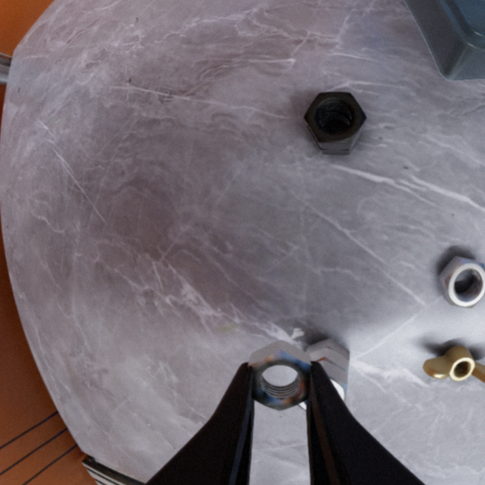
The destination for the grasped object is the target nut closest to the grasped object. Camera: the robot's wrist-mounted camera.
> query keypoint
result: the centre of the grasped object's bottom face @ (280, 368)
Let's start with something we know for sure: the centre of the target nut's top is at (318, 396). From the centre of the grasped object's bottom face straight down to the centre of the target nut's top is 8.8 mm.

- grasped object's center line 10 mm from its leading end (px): (280, 381)
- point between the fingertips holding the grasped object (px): (280, 372)
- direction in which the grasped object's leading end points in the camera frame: [-0.03, -0.02, 1.00]
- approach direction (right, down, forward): [0.24, -0.10, 0.97]
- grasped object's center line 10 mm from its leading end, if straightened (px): (272, 382)
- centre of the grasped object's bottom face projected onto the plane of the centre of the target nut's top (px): (285, 358)

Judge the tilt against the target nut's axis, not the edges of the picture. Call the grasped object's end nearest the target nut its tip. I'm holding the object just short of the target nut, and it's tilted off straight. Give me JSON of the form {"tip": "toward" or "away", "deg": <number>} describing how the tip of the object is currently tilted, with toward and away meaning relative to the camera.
{"tip": "away", "deg": 8}

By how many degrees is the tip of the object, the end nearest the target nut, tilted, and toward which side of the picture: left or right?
14° to the left

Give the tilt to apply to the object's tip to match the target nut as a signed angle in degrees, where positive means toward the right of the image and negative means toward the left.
+14°

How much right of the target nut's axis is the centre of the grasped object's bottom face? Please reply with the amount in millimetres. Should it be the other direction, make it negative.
-19

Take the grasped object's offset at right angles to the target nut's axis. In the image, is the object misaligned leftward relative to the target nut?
Yes

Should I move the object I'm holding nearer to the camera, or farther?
I should move it farther.

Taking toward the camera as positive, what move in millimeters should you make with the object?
-15 mm
